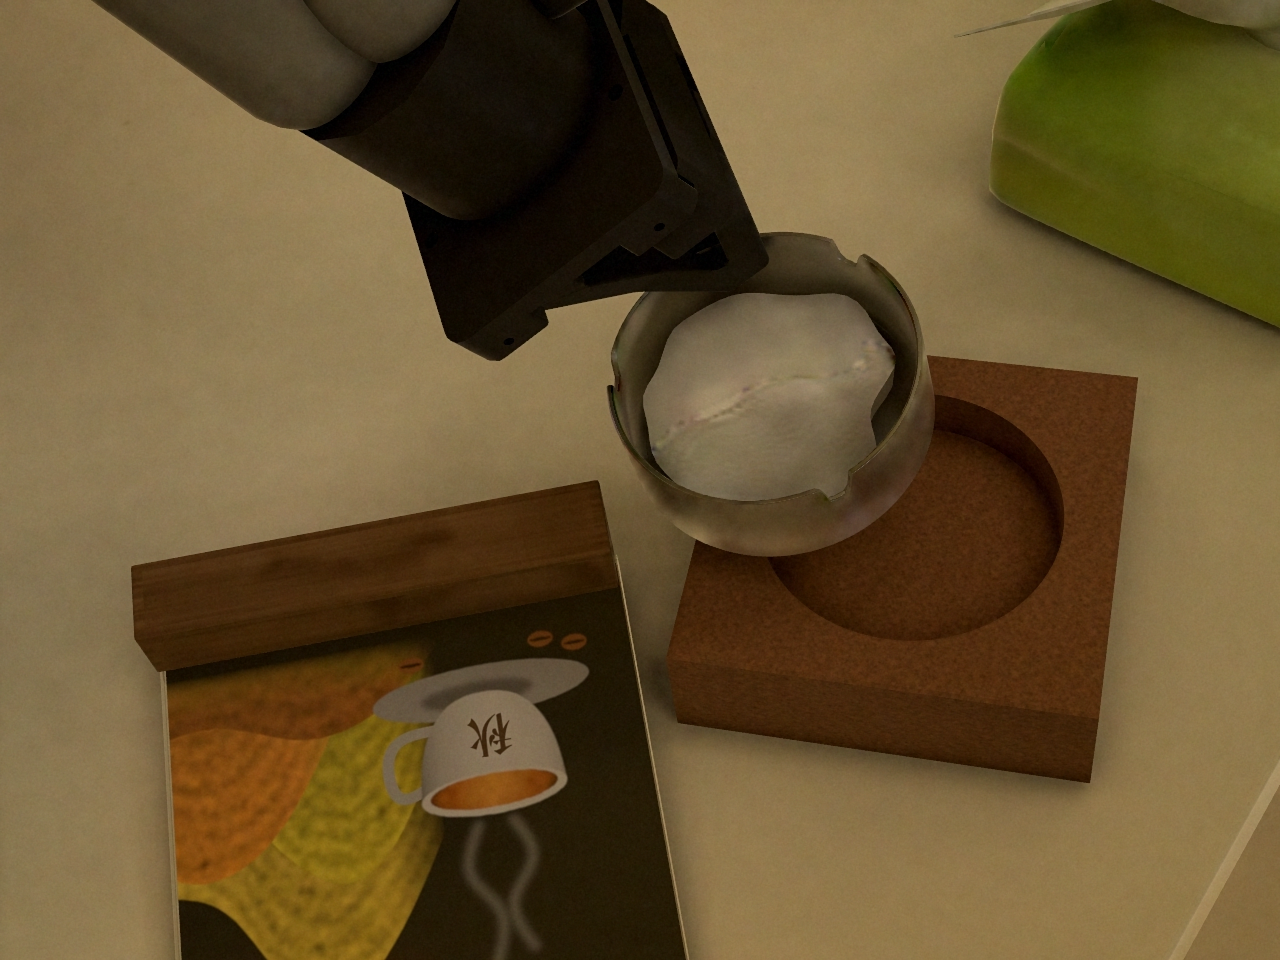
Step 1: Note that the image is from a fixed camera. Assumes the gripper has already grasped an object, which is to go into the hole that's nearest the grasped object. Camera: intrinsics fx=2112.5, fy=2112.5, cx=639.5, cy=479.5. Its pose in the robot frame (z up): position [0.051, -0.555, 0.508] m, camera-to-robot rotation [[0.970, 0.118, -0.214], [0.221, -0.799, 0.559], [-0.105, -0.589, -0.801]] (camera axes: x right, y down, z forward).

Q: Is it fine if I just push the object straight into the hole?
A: Not yet. Tilt the object's upper end 6.7° right and 7.2° away from the camera, pivoting on its leading end. Move the object 33.2 mm right and 10.9 mm towards the camera. Then slide it straight in.

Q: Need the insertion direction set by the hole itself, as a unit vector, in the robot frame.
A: [0.00, 0.00, -1.00]

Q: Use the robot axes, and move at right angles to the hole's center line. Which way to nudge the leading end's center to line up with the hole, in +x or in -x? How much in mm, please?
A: 34.7 mm +x

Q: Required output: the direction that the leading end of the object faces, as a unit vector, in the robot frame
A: [0.09, 0.15, -0.99]
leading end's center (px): x=782, y=422
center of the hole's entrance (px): x=910, y=511
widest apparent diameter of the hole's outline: 305 px
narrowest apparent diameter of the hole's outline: 246 px
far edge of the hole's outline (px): x=902, y=393
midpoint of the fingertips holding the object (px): x=745, y=264
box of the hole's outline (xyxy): [759, 393, 1063, 639]
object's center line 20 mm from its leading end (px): x=769, y=384
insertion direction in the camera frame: [0.11, 0.59, 0.80]
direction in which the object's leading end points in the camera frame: [0.22, 0.48, 0.85]
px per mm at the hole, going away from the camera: 3.0
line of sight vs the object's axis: 31.7°
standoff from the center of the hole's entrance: 28.0 mm
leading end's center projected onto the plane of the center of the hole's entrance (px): x=787, y=484
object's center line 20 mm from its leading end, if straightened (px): x=778, y=375
